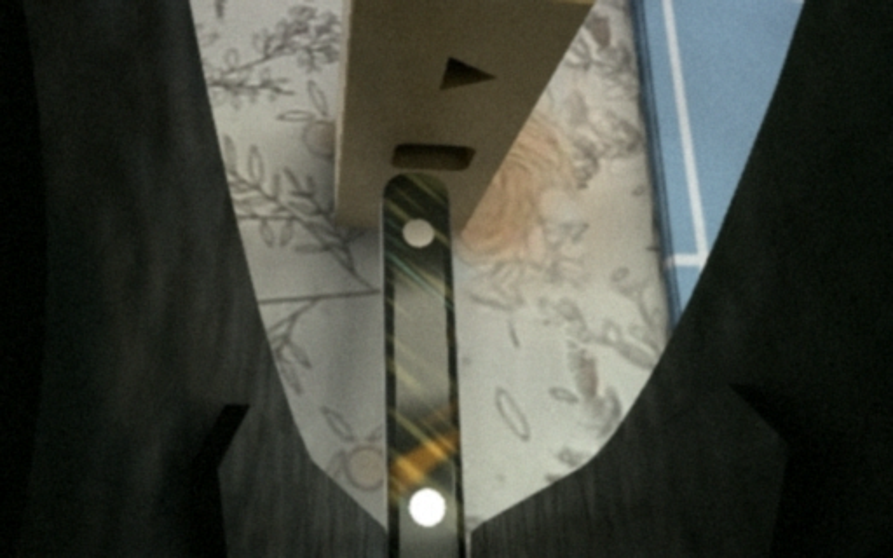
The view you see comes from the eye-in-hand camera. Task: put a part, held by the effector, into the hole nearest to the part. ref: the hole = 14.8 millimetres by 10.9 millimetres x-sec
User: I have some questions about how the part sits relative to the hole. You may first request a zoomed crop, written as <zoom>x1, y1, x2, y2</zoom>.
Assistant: <zoom>230, 80, 590, 440</zoom>
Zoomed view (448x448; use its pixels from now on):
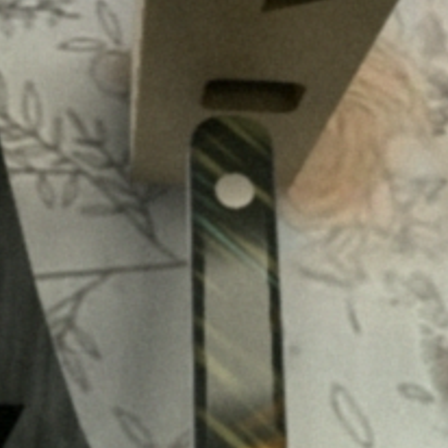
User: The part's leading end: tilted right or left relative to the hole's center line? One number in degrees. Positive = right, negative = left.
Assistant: -0.9
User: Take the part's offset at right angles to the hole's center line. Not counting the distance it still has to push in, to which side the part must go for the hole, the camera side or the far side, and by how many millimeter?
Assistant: To the camera side, 2.6 mm.
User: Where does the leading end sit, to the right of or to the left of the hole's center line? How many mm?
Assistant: Left, 3.6 mm
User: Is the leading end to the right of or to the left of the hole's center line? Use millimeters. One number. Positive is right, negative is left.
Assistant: -3.6
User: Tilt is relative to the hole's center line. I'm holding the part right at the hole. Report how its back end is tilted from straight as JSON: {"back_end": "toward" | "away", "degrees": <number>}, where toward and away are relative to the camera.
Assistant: {"back_end": "toward", "degrees": 8.0}
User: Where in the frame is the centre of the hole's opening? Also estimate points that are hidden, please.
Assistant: (252, 96)
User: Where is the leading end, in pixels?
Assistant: (228, 125)
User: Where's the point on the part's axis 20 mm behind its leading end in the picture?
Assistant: (232, 248)
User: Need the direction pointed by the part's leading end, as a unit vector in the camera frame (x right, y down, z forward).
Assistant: [-0.05, -0.92, 0.40]
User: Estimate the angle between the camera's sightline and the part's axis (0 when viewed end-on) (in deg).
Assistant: 58.9 degrees
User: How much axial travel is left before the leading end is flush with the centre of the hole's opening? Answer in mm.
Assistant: 3.5 mm
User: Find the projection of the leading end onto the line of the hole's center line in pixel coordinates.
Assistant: (253, 118)
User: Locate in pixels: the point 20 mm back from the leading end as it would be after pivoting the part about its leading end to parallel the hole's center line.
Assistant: (231, 254)
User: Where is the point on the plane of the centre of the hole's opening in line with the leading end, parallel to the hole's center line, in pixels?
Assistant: (228, 104)
